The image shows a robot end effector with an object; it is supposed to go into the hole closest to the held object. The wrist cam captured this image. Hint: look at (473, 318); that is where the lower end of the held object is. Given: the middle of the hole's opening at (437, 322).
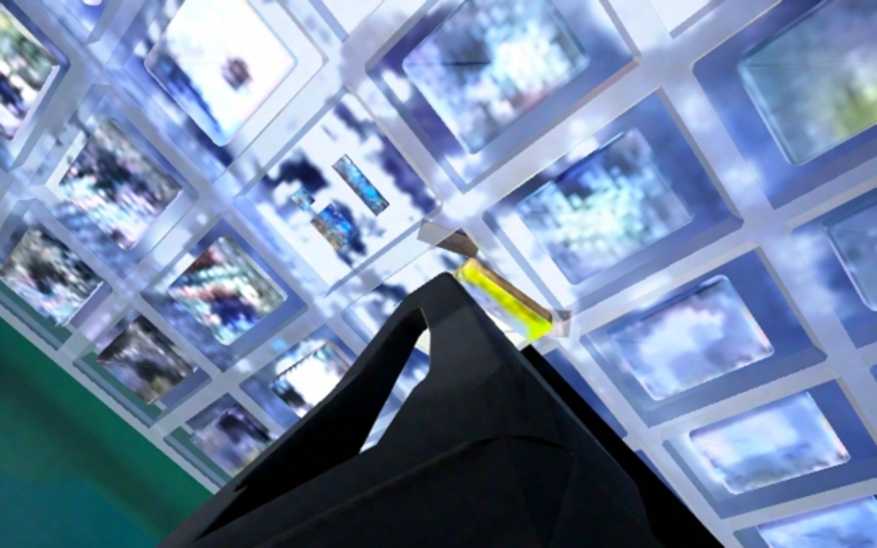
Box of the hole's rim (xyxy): [337, 227, 545, 398]
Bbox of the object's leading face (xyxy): [399, 253, 555, 370]
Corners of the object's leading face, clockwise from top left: (399, 322), (472, 253), (555, 314), (473, 370)
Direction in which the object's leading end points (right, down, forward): [0.20, -0.62, 0.76]
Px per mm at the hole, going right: 3.6
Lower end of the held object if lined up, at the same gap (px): (433, 333)
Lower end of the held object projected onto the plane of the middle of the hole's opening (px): (475, 307)
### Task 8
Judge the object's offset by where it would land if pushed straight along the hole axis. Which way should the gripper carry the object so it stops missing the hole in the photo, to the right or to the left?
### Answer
It should carry it to the left.
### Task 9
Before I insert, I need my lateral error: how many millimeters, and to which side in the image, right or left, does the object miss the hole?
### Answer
8.9 mm, right
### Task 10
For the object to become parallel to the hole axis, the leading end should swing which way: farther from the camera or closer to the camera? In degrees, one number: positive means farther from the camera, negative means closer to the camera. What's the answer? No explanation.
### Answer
11
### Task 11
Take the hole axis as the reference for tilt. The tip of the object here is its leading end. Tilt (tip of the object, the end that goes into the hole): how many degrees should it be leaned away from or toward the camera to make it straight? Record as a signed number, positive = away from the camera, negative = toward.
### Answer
11°
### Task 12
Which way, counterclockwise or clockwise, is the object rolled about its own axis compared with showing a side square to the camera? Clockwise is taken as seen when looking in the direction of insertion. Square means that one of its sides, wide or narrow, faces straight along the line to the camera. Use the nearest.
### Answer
Clockwise
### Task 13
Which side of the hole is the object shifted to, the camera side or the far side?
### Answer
The camera side, 8.3 mm.
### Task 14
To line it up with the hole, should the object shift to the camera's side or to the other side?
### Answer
the other side
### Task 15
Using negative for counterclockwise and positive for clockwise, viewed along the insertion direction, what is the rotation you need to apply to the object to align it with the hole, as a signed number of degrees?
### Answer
+12°
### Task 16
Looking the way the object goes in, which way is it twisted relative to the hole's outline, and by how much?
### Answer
Counterclockwise, 12°
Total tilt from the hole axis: 11°
